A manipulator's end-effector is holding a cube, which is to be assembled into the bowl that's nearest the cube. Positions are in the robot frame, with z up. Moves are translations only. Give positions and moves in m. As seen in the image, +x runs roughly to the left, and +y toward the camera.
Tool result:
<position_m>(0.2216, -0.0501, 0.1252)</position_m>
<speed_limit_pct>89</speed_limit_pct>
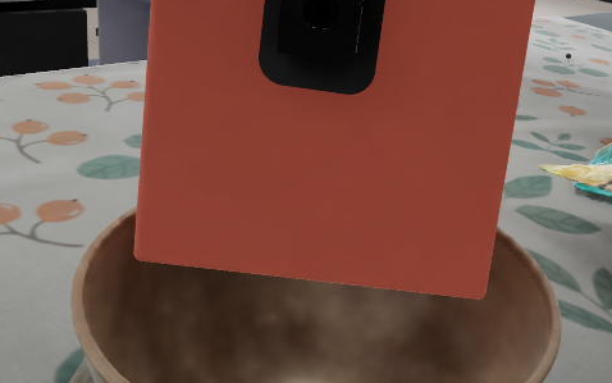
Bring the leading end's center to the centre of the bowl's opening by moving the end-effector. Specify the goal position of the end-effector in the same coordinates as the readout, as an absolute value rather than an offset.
(0.2176, -0.0416, 0.1176)
